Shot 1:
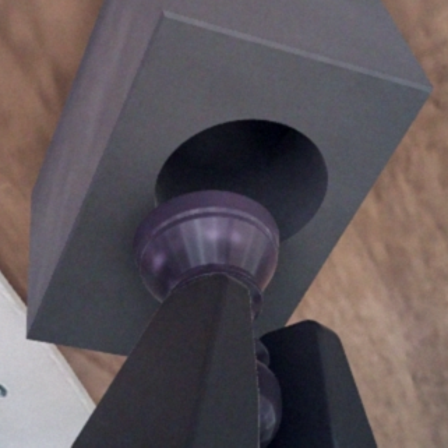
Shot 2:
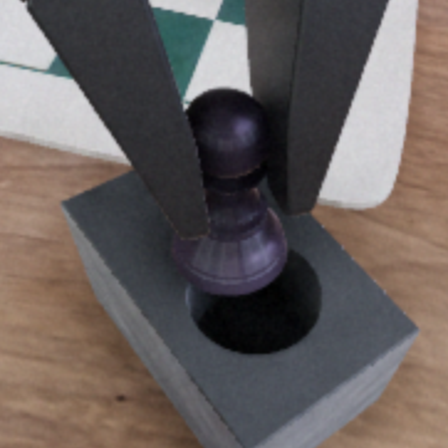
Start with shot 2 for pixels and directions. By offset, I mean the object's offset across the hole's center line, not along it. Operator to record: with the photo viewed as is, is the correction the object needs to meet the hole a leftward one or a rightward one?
Rightward

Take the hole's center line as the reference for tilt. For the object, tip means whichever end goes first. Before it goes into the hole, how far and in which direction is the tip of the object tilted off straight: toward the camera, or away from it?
2.8° toward the camera

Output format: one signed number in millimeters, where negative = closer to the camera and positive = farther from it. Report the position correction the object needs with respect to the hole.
-8.4
